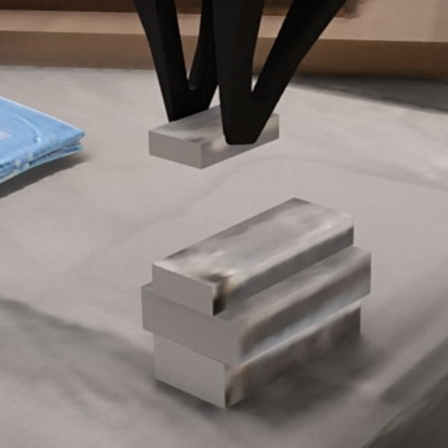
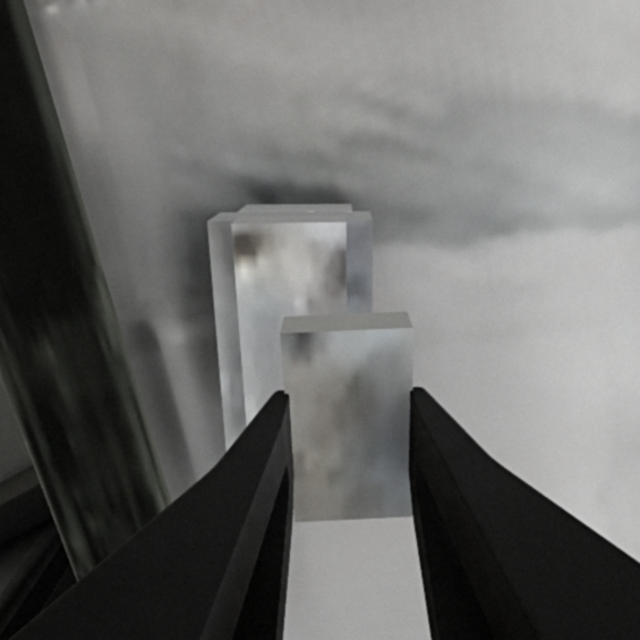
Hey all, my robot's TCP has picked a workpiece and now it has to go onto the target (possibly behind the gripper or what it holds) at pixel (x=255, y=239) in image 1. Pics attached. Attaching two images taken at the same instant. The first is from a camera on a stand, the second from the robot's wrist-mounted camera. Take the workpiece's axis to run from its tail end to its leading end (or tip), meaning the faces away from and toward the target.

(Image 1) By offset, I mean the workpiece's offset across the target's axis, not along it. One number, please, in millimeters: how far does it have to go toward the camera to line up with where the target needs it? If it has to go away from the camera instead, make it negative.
+6 mm
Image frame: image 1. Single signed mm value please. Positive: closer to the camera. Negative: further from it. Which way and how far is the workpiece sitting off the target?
-6
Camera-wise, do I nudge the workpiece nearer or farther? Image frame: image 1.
nearer
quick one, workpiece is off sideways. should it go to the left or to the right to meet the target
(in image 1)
to the right
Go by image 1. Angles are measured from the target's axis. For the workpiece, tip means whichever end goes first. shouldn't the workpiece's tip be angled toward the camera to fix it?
no
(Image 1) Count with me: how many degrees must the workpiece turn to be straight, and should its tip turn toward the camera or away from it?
2 degrees, away from the camera.
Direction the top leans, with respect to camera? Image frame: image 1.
Away from the camera.
